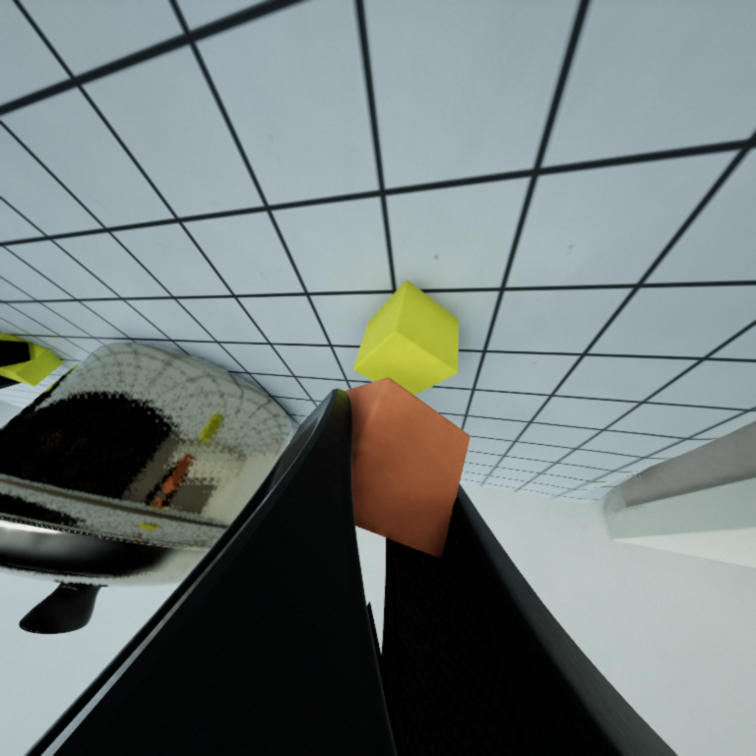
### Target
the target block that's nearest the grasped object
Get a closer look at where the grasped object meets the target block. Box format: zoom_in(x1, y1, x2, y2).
zoom_in(190, 200, 630, 640)
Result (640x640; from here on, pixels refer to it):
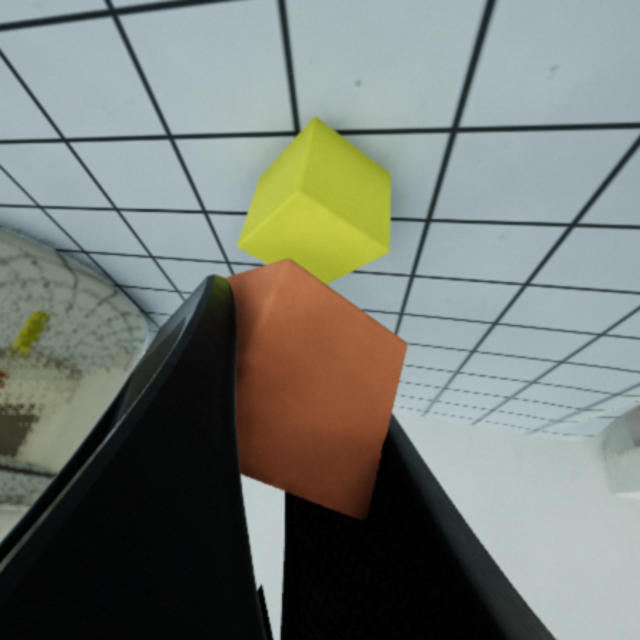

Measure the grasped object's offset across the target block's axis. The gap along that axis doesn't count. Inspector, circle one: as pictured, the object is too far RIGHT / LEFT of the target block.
Right

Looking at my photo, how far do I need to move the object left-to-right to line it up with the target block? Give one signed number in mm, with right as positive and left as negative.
-1 mm
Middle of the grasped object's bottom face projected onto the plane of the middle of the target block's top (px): [317, 223]

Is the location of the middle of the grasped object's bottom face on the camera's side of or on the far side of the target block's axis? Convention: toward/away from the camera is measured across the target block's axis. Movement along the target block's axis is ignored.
Camera's side

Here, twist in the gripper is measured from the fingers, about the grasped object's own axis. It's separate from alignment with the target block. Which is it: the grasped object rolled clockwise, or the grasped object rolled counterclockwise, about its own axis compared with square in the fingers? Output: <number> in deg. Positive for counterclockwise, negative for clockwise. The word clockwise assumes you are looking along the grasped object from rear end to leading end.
0

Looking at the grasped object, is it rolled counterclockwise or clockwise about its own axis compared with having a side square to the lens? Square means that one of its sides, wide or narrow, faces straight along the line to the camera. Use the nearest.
Clockwise
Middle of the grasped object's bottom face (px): [303, 307]

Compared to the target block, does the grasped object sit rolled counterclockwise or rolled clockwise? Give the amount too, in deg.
Clockwise, 4°

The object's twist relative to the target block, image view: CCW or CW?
CW
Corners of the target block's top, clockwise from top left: [234, 247], [297, 191], [392, 253], [316, 291]
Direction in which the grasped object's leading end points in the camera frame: [0.38, -0.83, 0.41]

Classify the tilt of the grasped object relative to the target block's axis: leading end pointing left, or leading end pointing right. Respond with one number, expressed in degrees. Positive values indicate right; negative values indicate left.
11

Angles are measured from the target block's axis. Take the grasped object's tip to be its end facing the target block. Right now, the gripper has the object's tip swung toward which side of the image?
Right

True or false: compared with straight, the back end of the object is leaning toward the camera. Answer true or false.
false

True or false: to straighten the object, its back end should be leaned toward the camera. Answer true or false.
true
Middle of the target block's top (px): [308, 250]
